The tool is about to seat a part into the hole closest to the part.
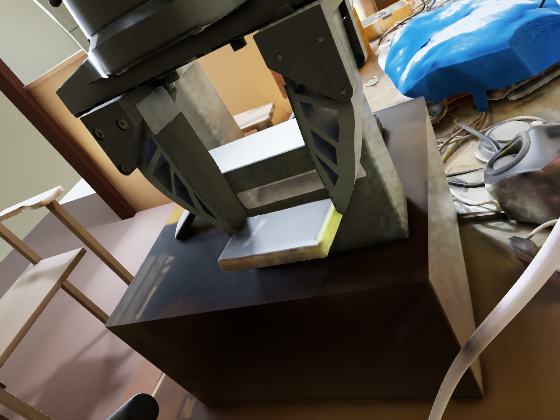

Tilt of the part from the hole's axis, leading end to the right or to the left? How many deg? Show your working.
Leading end at (291, 211)
30 mm back along its center line: (275, 248)
If it were straight, that would be at (279, 254)
The difference has a component of 5.4 px to the left
At about 2.18 px/mm, that's 5.4 / 2.18 = 2.5 mm
Its tail end leans asin(2.5 / 30) = 5° that way, so its leading end points to the right
=> right, 5 degrees

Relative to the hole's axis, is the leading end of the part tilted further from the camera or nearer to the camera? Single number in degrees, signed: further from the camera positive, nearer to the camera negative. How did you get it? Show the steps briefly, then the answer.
If it were straight, the part would be seen about 43° from end-on
It's seen about 38° from end-on
Its tail end leans 43 - 38 = 5° nearer to the camera, so its leading end points further from the camera
=> 5

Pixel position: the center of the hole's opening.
(297, 185)

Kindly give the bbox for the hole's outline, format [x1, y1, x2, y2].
[246, 161, 353, 205]

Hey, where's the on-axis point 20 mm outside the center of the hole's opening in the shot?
(291, 208)

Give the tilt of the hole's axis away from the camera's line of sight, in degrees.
39 degrees

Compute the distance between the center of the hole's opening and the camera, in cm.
22.9 cm

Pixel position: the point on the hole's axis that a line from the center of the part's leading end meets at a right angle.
(290, 211)

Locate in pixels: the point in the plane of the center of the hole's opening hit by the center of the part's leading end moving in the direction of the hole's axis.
(298, 185)
